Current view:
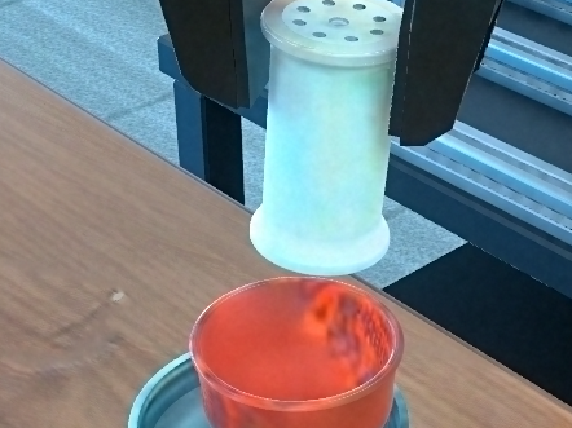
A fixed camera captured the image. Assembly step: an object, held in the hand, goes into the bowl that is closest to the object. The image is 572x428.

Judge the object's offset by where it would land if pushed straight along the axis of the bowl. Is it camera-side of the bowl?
No.
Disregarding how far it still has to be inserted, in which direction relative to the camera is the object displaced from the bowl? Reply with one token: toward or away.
away
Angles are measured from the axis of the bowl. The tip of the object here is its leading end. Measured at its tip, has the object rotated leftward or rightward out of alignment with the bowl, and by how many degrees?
Leftward, 4°
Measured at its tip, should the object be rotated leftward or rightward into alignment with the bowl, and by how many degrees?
Rightward, 4°
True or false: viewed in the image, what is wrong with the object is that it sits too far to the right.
True
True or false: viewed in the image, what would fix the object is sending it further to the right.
False
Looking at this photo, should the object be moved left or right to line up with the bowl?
It should be moved left.
